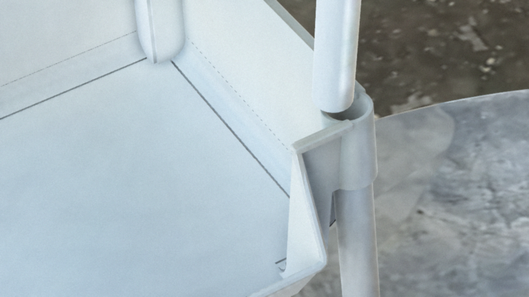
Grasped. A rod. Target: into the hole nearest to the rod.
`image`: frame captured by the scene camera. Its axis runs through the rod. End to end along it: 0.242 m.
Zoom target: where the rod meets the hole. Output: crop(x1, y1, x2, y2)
crop(260, 0, 430, 170)
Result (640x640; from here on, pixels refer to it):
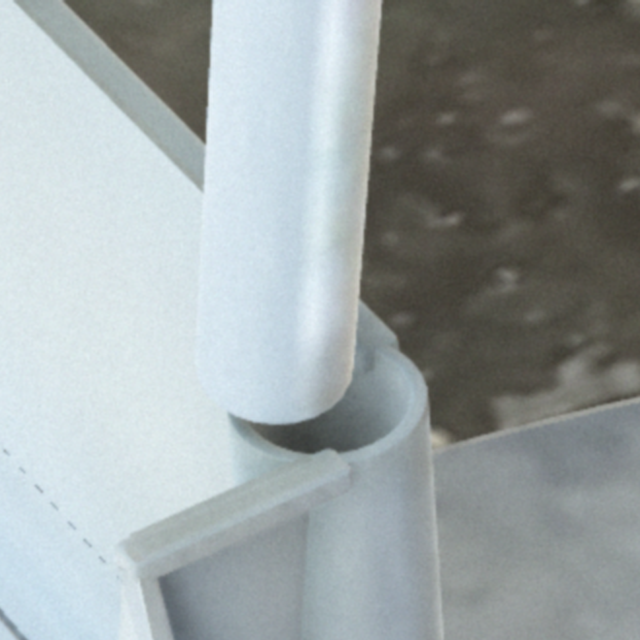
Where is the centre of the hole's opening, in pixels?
[326, 398]
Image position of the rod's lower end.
[274, 368]
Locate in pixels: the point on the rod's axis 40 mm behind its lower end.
[294, 50]
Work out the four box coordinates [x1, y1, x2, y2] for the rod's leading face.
[195, 310, 353, 426]
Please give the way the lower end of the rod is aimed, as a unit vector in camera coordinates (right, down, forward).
[-0.01, 0.66, 0.75]
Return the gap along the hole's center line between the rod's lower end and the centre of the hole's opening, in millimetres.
3.6 mm
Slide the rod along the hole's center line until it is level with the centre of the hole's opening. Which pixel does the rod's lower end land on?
[276, 397]
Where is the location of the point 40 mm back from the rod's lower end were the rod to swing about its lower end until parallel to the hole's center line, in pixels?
[244, 18]
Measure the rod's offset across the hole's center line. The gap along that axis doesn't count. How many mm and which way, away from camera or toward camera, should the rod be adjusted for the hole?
0.7 mm toward the camera.
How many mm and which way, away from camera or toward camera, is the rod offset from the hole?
0.7 mm away from the camera.
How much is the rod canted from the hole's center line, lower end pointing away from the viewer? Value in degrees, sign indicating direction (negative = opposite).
+6
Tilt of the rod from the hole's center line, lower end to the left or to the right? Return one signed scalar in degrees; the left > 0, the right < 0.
+6
